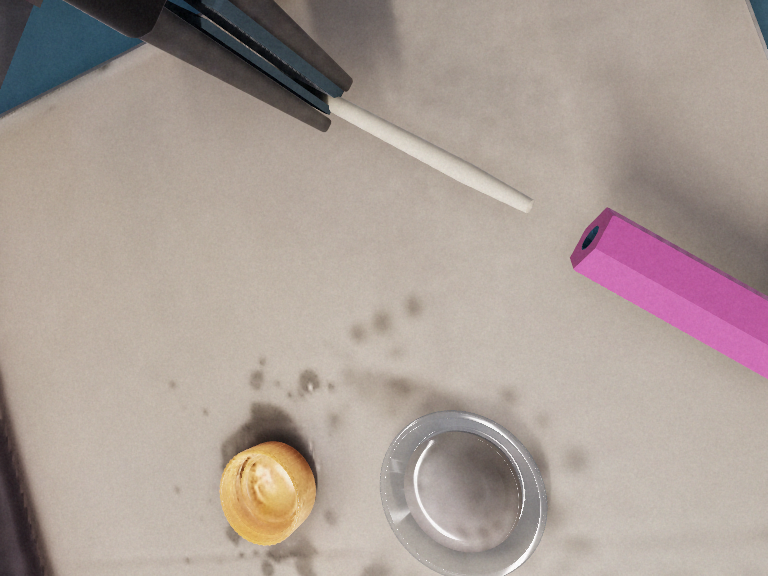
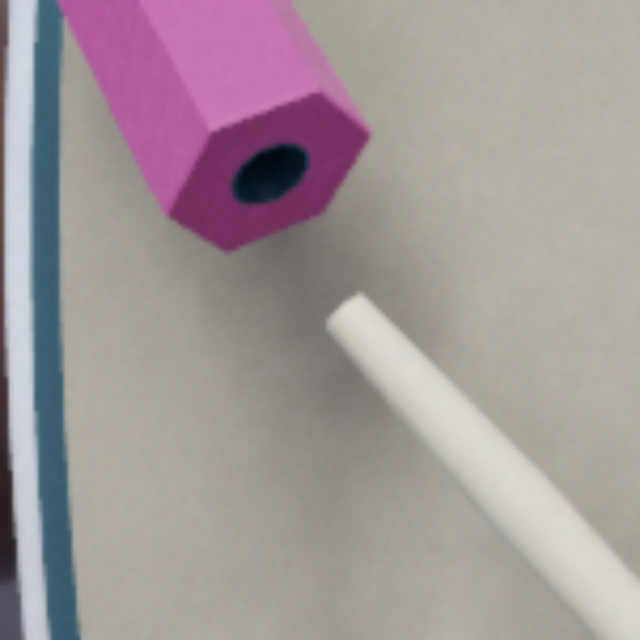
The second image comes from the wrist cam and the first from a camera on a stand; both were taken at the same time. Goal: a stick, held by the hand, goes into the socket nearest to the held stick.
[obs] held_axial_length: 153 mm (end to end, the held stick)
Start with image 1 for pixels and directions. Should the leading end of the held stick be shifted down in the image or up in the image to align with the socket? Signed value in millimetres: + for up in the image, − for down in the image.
0.4
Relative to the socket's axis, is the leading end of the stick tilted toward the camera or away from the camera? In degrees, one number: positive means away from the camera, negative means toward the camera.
-25.9
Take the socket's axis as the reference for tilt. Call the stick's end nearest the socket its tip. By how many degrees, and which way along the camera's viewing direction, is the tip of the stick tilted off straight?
25.9° toward the camera
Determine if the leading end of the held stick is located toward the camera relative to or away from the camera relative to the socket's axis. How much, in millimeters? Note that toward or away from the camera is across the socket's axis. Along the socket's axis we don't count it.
toward, 1.6 mm
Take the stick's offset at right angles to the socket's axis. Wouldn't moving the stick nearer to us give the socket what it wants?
No
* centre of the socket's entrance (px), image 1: (590, 237)
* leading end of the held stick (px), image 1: (531, 207)
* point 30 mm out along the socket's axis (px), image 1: (470, 170)
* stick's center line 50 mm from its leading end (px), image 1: (367, 121)
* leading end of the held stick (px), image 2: (340, 306)
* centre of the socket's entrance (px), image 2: (270, 174)
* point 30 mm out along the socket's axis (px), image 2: (451, 488)
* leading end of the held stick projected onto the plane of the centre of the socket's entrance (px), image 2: (259, 164)
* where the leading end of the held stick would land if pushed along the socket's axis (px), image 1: (590, 240)
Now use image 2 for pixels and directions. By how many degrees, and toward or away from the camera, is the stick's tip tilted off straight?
23.4 degrees, toward the camera.
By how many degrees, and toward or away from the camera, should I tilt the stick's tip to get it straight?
23.4 degrees, away from the camera.
